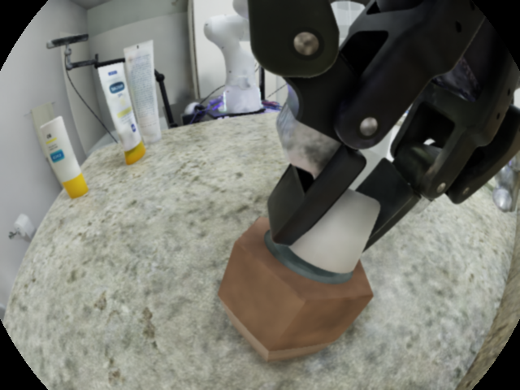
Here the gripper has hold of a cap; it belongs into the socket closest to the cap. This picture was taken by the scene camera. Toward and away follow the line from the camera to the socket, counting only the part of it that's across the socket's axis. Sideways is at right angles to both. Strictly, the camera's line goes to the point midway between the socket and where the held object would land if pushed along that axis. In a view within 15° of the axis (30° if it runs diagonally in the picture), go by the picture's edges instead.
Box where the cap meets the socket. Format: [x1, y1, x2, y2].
[220, 170, 390, 340]
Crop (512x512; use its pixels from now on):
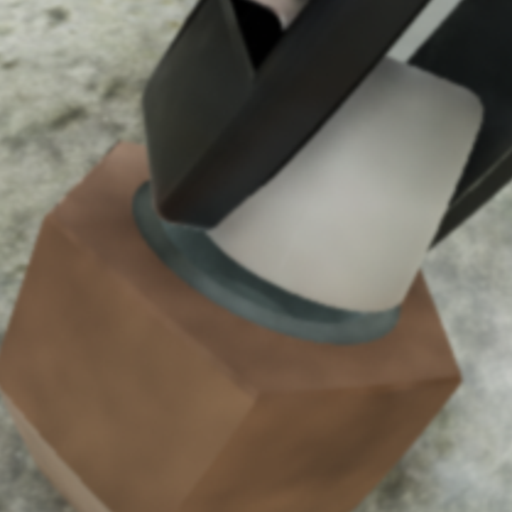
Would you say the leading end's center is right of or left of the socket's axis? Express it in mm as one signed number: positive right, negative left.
3.7
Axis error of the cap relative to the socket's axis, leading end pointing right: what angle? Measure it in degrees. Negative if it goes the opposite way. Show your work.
Leading end at (303, 251)
20 mm back along its center line: (370, 92)
If it were straight, that would be at (378, 96)
The difference has a component of 8.4 px left
At about 8.9 px/mm, that's 8.4 / 8.9 = 0.9 mm
Its back end leans asin(0.9 / 20) = 3° that way, so its leading end points right
Final answer: 3
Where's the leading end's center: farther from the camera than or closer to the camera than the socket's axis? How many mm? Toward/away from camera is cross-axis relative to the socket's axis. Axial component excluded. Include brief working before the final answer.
Leading end at (303, 251), socket at (271, 246)
Gap along the axis ≈ 2.8 mm
Pushed straight in, it lands at (293, 270)
Its miss has a component of 11.1 px closer to the camera
Scale that way ≈ 3.4 px/mm
Offset = 11.1 / 3.4 = 3.3 mm
Final answer: 3.3 mm closer
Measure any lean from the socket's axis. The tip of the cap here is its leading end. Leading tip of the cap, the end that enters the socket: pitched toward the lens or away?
Toward the lens
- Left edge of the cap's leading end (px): (203, 206)
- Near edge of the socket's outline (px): (240, 297)
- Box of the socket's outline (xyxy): [160, 185, 376, 323]
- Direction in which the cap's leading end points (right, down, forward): [-0.32, 0.93, 0.17]
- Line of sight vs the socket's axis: 66 degrees
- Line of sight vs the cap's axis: 71 degrees
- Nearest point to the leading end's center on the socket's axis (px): (281, 228)
